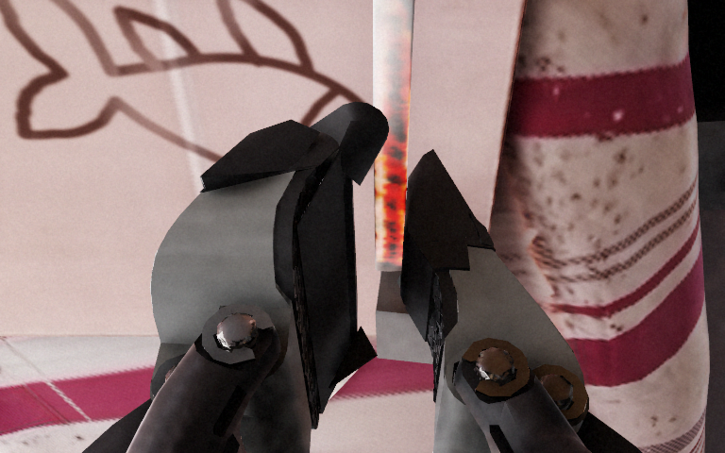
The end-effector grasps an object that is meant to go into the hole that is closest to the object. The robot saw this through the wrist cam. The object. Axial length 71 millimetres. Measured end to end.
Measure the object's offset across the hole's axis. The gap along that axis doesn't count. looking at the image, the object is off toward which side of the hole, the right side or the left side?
the left side
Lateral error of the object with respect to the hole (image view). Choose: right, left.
Left
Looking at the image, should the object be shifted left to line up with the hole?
No
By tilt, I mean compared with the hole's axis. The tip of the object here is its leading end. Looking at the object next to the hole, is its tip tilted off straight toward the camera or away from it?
Its tip is tilted off toward the camera.
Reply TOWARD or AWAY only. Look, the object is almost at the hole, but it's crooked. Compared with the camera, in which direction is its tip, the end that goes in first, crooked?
TOWARD
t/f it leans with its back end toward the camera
false
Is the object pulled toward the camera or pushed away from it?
pulled
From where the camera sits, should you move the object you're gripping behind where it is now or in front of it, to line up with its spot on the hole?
Behind
